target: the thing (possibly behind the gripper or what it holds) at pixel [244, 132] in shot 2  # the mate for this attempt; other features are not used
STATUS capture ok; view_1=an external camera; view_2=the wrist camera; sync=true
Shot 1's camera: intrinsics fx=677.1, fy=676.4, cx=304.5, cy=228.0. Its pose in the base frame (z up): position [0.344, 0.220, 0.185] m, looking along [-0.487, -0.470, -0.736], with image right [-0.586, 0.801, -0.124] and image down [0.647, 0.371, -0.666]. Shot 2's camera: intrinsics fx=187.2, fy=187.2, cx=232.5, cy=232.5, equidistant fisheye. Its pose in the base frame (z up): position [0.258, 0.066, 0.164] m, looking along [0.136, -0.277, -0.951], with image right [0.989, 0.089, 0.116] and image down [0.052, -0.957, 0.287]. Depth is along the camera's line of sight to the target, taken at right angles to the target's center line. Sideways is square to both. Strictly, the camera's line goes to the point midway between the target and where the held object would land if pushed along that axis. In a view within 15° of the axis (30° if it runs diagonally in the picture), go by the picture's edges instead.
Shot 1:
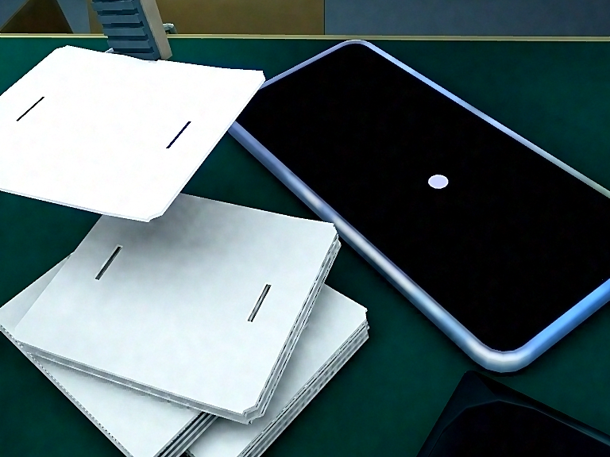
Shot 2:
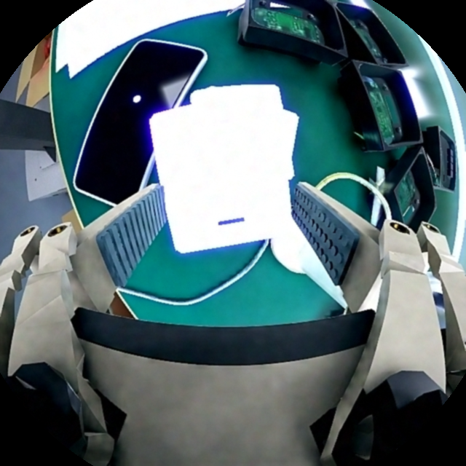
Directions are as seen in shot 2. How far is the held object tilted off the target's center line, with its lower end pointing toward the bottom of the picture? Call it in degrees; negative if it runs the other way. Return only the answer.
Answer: -1

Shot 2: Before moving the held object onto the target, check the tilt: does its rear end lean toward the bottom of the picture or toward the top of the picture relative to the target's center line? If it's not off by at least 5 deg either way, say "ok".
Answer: ok

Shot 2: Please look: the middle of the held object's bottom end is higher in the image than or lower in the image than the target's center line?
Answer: Lower

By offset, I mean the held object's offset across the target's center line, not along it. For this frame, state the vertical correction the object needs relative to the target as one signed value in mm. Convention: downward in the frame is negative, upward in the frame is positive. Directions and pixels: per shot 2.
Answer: +30.5 mm
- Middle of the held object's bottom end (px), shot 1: [102, 123]
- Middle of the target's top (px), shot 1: [180, 279]
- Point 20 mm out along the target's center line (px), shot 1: [161, 235]
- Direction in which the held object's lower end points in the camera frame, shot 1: [0.10, 0.71, 0.70]
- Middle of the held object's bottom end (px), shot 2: [223, 172]
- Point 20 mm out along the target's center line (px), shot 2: [250, 124]
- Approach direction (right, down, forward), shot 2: [-0.12, -0.29, 0.95]
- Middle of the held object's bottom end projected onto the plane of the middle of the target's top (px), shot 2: [219, 173]
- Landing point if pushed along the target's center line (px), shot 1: [140, 209]
